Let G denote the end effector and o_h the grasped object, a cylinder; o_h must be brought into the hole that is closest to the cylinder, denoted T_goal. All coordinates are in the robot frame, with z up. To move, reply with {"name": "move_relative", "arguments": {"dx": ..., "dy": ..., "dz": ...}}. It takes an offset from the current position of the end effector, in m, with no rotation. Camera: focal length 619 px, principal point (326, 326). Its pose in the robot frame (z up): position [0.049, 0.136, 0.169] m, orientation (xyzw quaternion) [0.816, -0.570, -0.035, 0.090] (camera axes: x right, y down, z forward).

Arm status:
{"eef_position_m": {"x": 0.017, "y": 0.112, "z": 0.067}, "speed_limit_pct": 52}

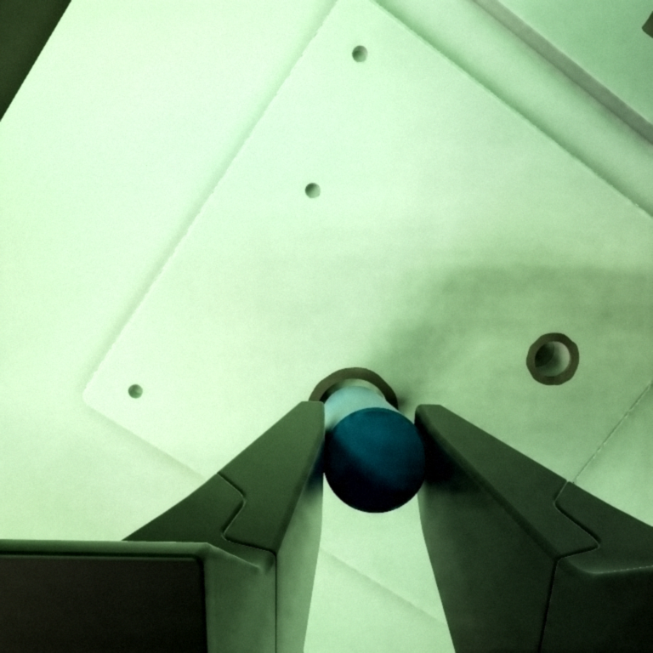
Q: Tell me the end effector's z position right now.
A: 0.067 m
